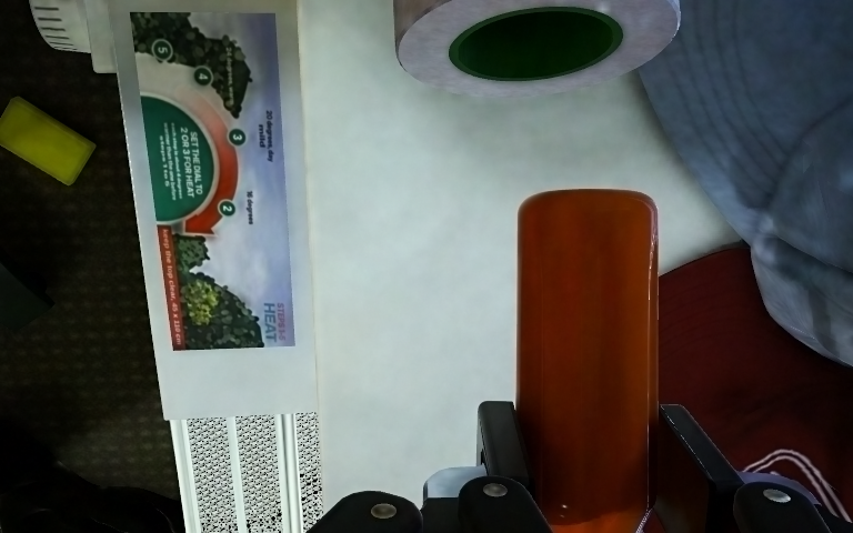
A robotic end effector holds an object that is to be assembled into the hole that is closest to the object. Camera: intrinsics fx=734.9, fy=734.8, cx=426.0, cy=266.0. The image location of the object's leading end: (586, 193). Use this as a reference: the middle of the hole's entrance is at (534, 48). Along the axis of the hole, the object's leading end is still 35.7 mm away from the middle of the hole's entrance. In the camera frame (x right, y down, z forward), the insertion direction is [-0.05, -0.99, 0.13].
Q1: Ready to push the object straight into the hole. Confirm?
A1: No. Tilt the object's back end 5 degrees right and 7 degrees closer to the camera, pivoting on its leading end. Move the object 9 mm left and 4 mm farther from the camera. Then push it straight in.

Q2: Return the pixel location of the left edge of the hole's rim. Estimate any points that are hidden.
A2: (458, 58)

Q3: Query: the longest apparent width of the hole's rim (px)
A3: 157 px

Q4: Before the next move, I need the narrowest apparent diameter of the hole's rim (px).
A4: 64 px

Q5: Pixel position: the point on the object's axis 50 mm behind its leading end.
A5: (585, 427)

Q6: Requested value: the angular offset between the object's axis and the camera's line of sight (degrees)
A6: 84 degrees

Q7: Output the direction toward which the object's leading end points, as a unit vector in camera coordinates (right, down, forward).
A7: [0.01, -1.00, 0.00]

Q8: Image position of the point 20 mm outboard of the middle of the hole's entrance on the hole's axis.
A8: (540, 132)

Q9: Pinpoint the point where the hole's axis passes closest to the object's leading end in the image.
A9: (545, 201)

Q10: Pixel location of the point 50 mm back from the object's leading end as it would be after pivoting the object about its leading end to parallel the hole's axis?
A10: (605, 431)

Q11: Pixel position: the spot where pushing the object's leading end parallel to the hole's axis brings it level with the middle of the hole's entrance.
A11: (573, 35)

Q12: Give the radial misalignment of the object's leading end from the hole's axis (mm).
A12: 10 mm
